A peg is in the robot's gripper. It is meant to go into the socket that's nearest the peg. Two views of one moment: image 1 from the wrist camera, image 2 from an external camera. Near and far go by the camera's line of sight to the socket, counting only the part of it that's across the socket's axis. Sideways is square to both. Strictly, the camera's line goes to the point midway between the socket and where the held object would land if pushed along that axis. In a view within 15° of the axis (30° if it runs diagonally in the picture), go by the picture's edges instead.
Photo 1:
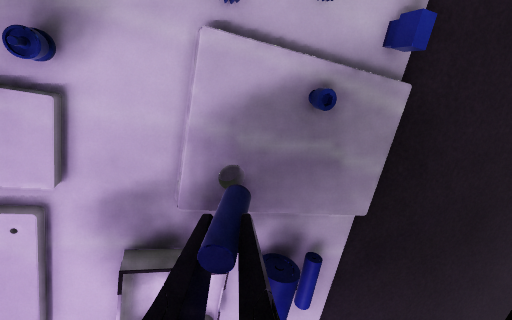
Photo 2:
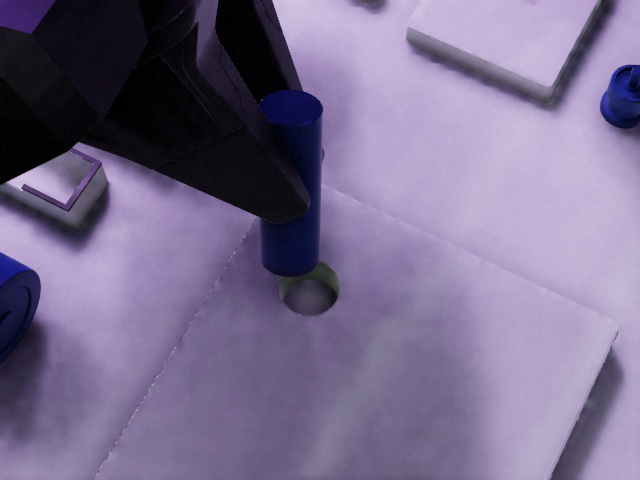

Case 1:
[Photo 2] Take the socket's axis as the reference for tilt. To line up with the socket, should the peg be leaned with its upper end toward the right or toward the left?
Its upper end should be leaned toward the left.

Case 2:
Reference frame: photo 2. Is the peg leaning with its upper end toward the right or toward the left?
Its upper end is leaning toward the right.

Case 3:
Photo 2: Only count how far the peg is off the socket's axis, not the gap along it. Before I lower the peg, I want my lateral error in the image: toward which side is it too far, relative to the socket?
The left.

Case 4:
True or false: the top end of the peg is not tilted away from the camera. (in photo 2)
False

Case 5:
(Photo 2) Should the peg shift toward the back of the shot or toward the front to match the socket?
Toward the front
